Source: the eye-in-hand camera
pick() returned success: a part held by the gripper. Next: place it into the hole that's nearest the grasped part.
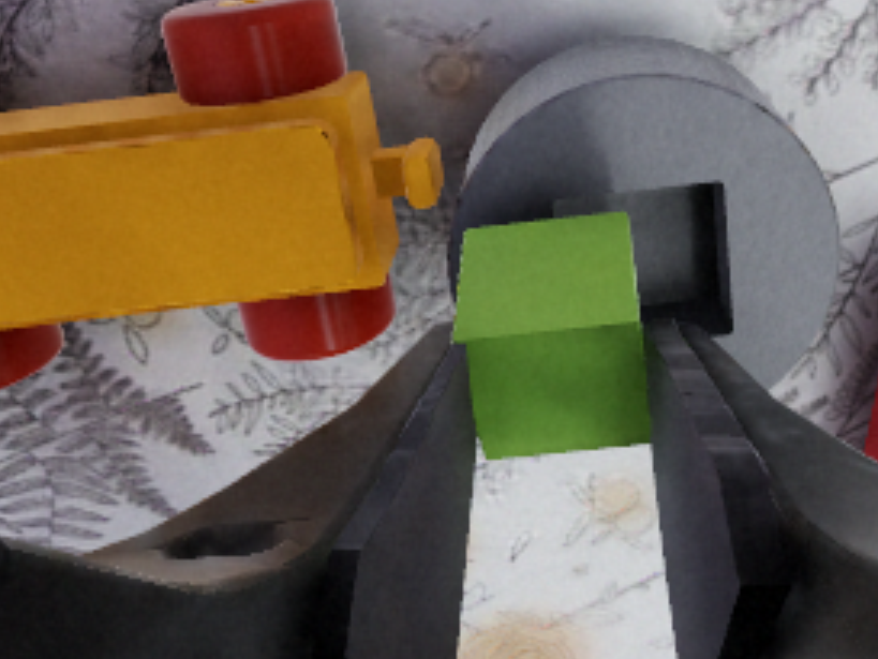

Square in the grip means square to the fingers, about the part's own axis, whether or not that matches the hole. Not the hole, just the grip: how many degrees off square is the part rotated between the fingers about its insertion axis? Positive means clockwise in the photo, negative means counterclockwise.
-7°
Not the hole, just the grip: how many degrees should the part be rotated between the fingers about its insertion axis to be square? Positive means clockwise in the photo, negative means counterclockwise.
7°
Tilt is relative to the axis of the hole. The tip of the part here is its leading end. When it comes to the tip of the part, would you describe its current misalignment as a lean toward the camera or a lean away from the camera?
Toward
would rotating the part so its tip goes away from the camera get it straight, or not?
yes
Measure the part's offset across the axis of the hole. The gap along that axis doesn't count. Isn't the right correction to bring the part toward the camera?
No
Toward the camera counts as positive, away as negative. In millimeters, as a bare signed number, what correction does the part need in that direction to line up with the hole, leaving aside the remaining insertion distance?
-2
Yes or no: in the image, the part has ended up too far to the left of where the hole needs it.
Yes
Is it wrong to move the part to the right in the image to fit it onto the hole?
No
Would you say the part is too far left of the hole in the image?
Yes
